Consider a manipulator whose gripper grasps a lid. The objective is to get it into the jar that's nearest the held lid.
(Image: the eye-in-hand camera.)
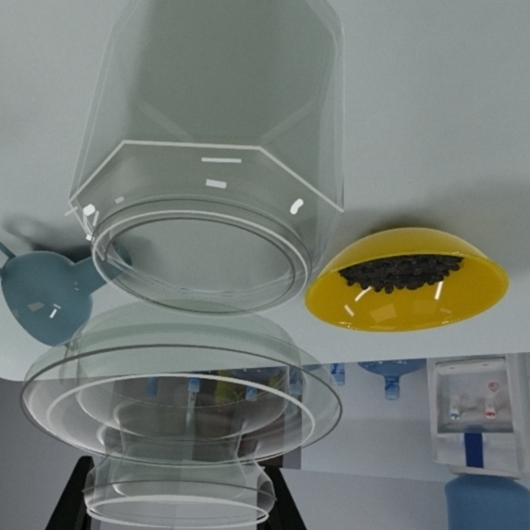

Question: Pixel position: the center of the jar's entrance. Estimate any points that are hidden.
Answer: [199, 276]
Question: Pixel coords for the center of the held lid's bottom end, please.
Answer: [183, 365]
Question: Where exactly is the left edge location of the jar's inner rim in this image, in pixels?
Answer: [107, 264]
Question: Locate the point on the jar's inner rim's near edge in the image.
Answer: [207, 220]
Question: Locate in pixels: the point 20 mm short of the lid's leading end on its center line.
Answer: [181, 420]
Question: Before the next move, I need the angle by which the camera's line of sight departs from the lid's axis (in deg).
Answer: 61
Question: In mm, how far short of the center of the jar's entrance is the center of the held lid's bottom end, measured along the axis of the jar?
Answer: 49.6 mm
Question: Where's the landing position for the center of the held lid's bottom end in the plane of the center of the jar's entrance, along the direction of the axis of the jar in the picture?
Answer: [199, 238]
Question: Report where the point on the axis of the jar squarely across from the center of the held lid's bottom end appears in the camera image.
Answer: [186, 384]
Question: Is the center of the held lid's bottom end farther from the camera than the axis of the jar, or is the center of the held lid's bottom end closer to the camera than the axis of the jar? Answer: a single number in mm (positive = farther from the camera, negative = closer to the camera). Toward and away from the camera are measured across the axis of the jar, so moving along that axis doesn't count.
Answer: -29.6
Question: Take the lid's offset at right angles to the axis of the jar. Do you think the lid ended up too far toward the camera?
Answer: Yes
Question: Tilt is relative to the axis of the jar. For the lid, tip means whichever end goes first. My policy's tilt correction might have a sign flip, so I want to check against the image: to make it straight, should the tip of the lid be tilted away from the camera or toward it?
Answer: The tip should be tilted toward the camera.
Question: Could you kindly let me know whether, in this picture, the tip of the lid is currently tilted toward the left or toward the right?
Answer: The tip is tilted toward the left.
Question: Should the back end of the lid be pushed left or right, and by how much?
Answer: Left, 4°
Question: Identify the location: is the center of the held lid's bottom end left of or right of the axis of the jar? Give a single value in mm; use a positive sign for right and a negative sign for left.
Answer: -1.9
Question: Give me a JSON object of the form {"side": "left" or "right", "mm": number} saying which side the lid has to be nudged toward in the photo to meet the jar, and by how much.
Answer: {"side": "right", "mm": 1.9}
